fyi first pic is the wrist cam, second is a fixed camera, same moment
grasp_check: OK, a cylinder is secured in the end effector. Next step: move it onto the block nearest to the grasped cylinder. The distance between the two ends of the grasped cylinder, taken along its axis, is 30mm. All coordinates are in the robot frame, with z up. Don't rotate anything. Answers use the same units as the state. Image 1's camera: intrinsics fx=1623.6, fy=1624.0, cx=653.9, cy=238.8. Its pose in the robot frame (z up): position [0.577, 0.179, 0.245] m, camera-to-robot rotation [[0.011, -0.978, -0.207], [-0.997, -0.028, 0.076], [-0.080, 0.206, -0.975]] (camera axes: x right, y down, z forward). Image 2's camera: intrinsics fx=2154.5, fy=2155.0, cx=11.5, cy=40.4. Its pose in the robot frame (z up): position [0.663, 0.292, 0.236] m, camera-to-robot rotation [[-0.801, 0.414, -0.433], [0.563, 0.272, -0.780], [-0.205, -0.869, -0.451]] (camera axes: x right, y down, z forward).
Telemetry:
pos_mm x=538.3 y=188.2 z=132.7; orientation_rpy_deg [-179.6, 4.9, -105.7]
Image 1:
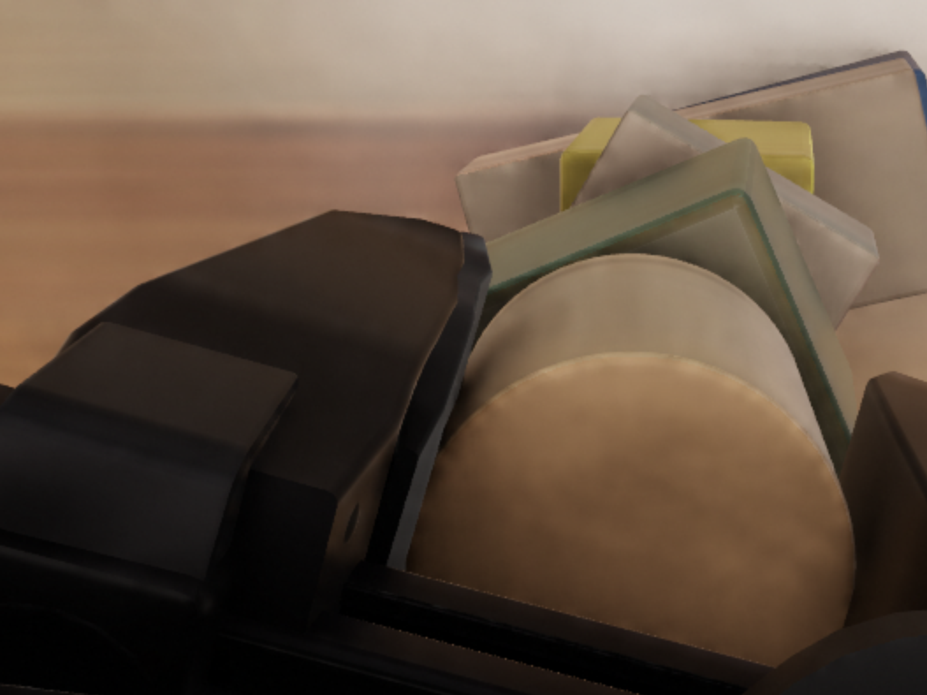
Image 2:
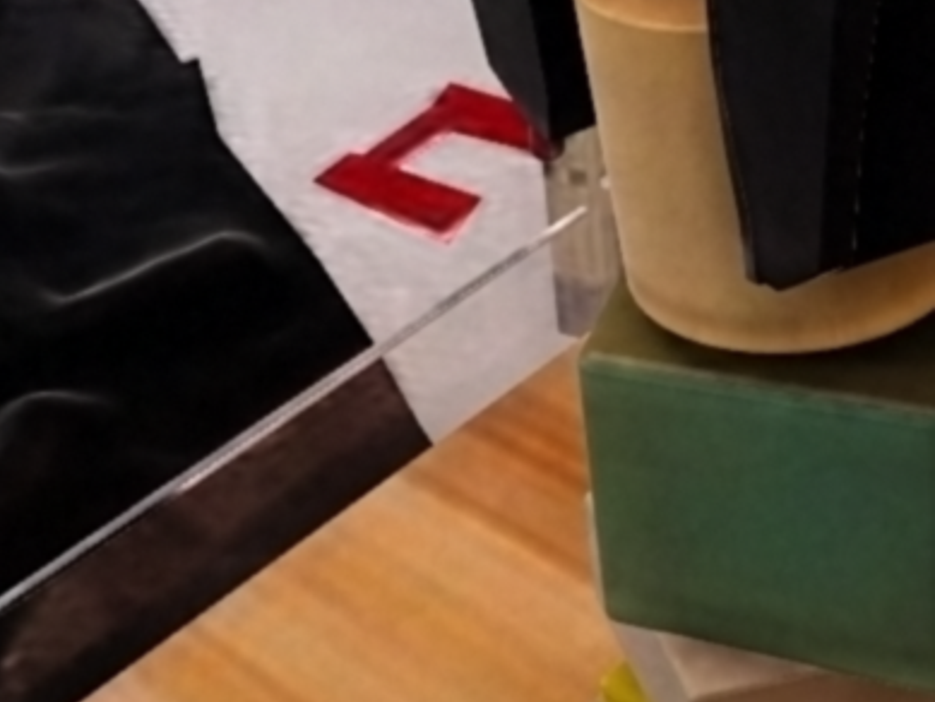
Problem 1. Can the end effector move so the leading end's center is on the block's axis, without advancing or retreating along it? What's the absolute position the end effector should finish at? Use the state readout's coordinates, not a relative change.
x=538.7 y=188.0 z=132.7
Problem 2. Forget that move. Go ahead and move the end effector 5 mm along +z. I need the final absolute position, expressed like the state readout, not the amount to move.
x=538.3 y=188.2 z=137.7
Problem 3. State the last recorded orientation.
[-179.6, 4.9, -105.7]
